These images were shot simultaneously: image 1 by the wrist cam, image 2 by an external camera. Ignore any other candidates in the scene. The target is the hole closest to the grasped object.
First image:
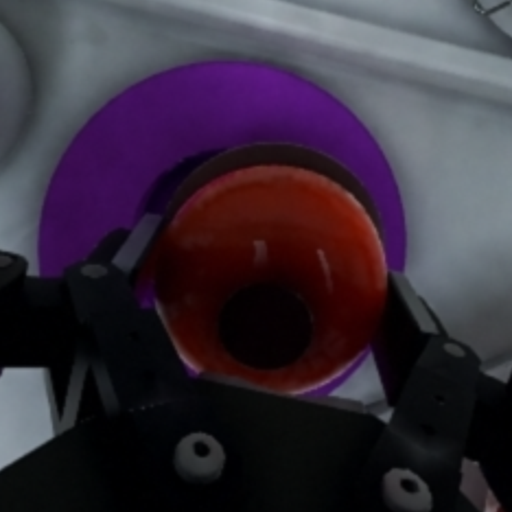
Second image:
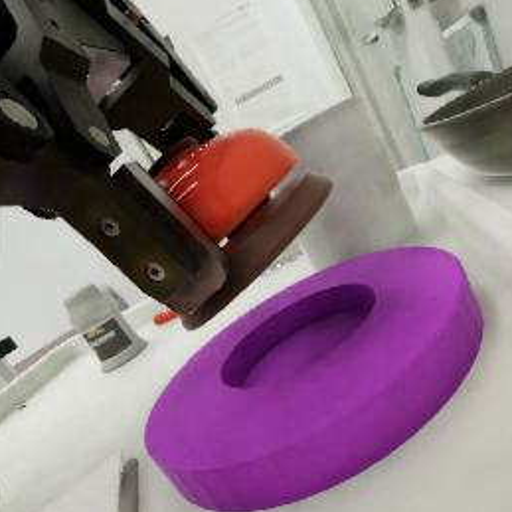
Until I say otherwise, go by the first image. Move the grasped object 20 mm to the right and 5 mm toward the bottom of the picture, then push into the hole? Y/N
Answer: No. That move goes the wrong way. Tilt the grasped object's rear end 15.9° toward the top of the picture, pivoting on its leading end. Move the grasped object 20 mm to the left and 5 mm toward the bottom of the picture. Then guide it straight in.
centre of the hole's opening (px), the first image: (225, 242)
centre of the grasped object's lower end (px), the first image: (273, 249)
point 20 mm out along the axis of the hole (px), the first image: (218, 253)
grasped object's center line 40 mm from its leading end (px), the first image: (267, 325)
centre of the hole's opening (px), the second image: (296, 330)
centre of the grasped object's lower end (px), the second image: (261, 256)
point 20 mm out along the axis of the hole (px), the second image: (272, 290)
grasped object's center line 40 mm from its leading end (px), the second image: (173, 171)
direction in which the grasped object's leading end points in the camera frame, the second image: [0.69, 0.68, 0.25]
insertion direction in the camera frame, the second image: [0.47, 0.84, 0.28]
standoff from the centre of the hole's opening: 38 mm
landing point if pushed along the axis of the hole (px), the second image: (311, 342)
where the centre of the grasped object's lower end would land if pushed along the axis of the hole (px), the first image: (275, 229)

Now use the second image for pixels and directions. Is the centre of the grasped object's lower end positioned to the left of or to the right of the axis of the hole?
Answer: right

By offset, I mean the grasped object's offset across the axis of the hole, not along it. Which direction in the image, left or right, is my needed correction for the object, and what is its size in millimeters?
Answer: Left, 3 mm
